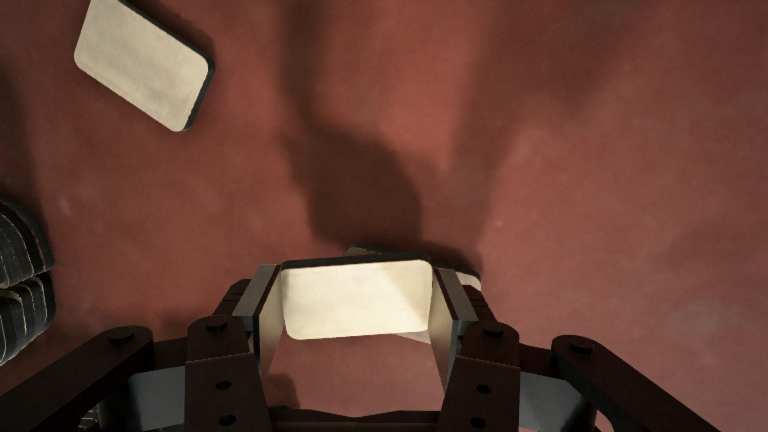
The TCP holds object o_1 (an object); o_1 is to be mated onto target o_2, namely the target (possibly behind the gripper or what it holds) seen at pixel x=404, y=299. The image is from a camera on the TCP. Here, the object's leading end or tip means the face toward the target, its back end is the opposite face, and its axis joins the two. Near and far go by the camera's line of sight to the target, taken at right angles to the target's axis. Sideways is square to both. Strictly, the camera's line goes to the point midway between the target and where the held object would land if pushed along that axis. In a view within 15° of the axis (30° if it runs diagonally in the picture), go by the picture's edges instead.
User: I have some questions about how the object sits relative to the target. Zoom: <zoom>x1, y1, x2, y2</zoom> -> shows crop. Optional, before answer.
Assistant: <zoom>120, 2, 550, 432</zoom>
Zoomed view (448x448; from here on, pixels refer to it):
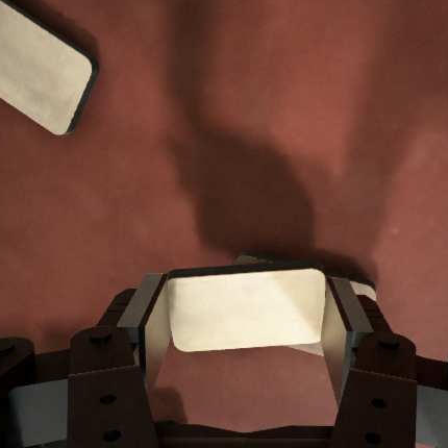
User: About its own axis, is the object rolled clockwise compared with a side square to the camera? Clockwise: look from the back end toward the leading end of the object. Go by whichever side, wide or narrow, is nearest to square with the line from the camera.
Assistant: no
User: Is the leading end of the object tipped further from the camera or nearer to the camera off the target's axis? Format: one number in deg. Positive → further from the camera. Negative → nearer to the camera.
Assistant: -6
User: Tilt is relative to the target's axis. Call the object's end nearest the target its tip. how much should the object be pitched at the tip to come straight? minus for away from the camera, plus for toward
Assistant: -6°
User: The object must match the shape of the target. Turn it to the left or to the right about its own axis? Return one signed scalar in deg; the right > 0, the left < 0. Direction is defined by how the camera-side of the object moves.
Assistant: 12
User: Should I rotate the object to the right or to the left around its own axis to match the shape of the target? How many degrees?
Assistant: 12° right
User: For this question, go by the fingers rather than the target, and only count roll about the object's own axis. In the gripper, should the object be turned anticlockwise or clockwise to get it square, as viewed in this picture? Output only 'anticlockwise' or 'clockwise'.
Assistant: clockwise
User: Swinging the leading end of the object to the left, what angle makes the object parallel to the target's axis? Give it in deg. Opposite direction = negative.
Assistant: -20
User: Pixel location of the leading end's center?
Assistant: [247, 302]
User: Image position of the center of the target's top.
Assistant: [296, 309]
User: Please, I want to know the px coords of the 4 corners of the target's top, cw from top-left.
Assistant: [233, 251], [379, 287], [360, 367], [222, 329]
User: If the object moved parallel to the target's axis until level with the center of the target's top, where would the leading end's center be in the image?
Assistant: [256, 288]
